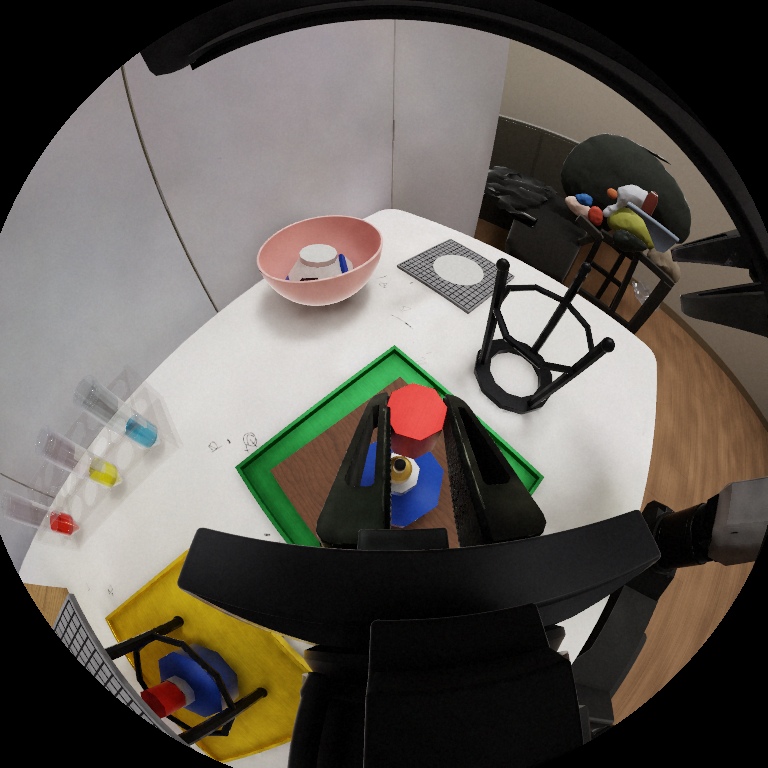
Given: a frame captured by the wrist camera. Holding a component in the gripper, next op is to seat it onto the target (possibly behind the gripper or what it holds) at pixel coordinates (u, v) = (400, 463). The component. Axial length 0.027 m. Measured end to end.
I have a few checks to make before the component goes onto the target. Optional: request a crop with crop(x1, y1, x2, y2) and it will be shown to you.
crop(370, 380, 470, 480)
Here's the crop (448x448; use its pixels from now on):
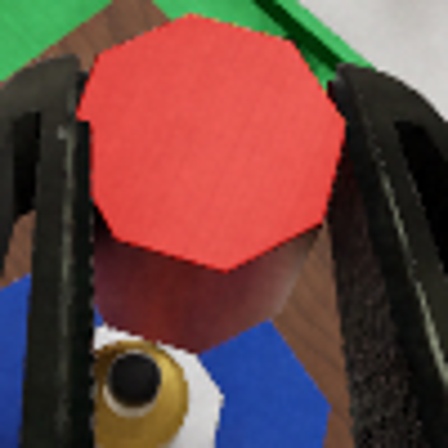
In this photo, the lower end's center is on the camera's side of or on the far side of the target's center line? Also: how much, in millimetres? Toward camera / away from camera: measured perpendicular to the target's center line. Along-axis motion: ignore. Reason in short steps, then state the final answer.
Lower end at [184, 241], target at [135, 375]
Gap along the axis ≈ 27.2 mm
Pushed straight on, it lands at [164, 316]
Its miss has a component of 64.2 px away from the camera
Scale that way ≈ 7.51 px/mm
Offset = 64.2 / 7.51 = 8.5 mm
Final answer: 8.5 mm to the far side
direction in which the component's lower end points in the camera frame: [0.01, 0.51, 0.86]
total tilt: 1 degree
